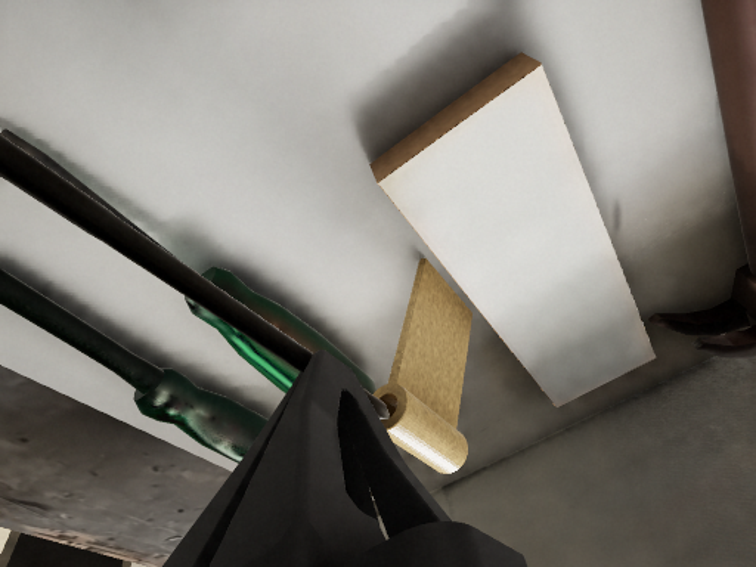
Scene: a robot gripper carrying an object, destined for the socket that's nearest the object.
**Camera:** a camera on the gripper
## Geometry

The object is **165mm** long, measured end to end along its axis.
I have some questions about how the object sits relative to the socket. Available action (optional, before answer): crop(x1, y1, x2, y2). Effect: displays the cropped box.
crop(290, 330, 440, 480)
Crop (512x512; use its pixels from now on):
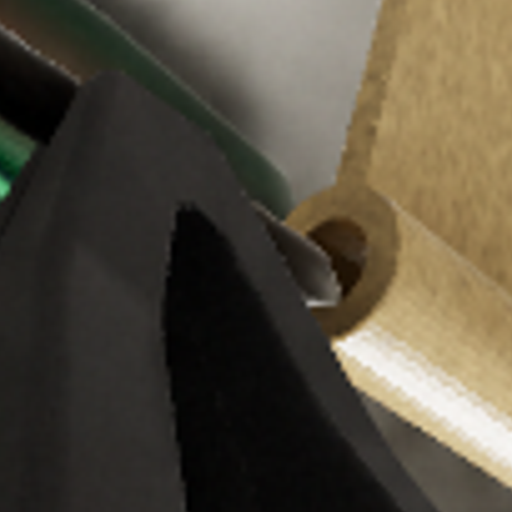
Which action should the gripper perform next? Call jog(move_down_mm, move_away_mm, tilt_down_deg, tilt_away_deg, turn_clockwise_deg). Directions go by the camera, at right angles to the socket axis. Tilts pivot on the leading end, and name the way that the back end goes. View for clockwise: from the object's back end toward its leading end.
jog(-2.6, 4.6, -1, -6, 0)
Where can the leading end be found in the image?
[333, 297]
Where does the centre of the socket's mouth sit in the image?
[328, 261]
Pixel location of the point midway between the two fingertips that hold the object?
[127, 141]
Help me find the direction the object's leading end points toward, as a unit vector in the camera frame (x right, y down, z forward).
[0.64, 0.58, 0.51]
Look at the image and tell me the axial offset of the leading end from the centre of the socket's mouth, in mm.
1 mm
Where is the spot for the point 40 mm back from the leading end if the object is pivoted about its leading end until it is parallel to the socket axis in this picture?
[66, 110]
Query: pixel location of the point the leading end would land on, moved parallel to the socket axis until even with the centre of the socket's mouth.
[341, 302]
